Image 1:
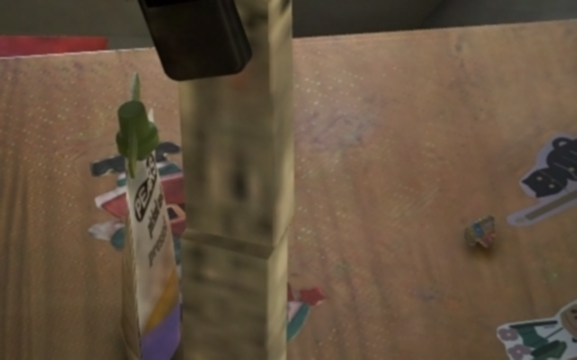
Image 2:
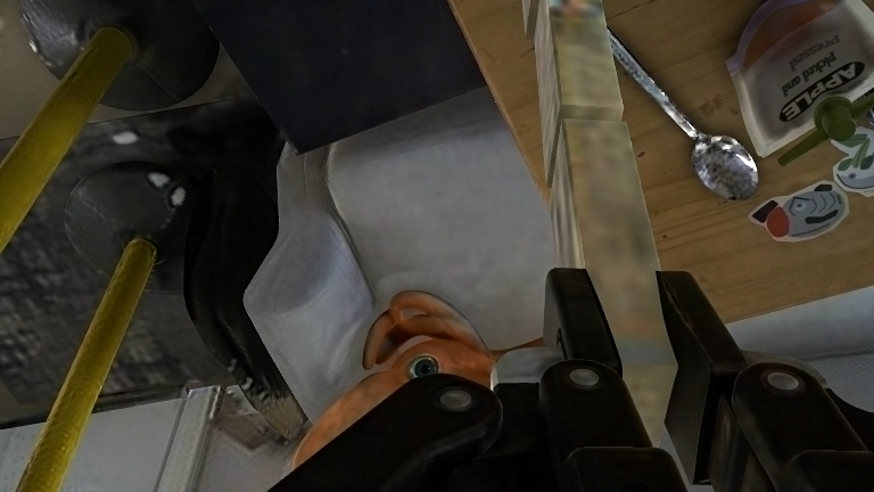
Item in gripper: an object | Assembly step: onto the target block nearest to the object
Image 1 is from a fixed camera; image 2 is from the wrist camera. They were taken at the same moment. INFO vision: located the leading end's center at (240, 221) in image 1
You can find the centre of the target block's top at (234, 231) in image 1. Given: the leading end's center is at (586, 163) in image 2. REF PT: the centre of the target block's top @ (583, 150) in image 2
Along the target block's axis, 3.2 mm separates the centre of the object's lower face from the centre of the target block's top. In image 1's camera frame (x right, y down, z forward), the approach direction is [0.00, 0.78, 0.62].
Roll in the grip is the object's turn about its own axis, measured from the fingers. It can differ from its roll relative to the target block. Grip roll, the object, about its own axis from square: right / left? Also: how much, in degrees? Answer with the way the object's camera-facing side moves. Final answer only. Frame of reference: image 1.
0°

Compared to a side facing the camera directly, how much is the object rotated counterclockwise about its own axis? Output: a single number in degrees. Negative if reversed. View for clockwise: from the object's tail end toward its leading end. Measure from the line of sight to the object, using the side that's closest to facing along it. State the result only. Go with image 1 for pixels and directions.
-22

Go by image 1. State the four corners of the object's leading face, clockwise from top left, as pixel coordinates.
(206, 195), (295, 213), (275, 248), (185, 229)

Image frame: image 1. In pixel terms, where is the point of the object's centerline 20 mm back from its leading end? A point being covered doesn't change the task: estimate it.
(237, 160)

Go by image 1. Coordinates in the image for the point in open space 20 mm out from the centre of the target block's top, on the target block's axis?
(232, 171)

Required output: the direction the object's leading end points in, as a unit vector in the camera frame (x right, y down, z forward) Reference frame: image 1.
[0.02, 0.79, 0.61]

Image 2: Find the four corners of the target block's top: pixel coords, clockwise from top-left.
(559, 103), (625, 107), (606, 193), (545, 189)

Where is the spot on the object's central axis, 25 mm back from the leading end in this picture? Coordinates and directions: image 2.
(596, 229)

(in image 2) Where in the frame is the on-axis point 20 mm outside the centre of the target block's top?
(591, 202)

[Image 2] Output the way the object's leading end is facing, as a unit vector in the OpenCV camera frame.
[0.04, -0.64, 0.76]

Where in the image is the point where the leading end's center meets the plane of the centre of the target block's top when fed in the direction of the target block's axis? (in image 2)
(585, 155)

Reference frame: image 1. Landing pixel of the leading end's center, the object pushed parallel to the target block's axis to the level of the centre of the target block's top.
(240, 231)
